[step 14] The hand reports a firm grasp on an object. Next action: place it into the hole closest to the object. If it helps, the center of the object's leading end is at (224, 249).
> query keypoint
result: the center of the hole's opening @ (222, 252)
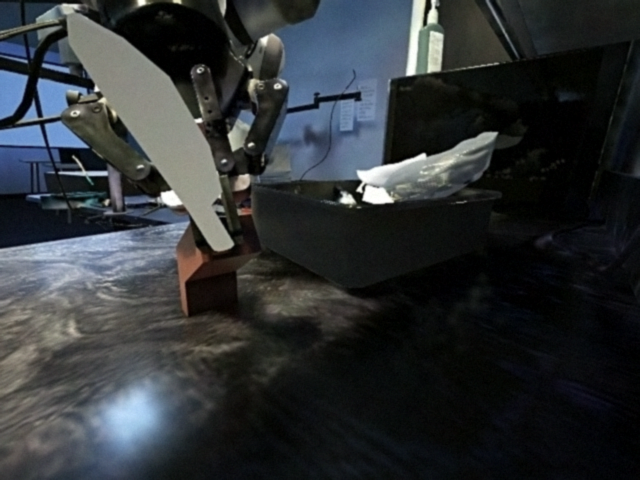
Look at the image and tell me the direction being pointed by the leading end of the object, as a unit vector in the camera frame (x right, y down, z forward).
[-0.18, 0.27, 0.94]

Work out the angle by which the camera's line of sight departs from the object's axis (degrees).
15.8 degrees

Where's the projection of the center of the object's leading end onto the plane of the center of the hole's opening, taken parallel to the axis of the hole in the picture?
(221, 251)

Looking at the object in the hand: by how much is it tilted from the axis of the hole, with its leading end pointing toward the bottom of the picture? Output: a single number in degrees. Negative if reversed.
-6.5

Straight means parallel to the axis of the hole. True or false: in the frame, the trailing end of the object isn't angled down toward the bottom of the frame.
False

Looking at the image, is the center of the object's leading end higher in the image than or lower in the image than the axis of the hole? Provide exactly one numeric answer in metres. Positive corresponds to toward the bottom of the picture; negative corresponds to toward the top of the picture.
0.0000
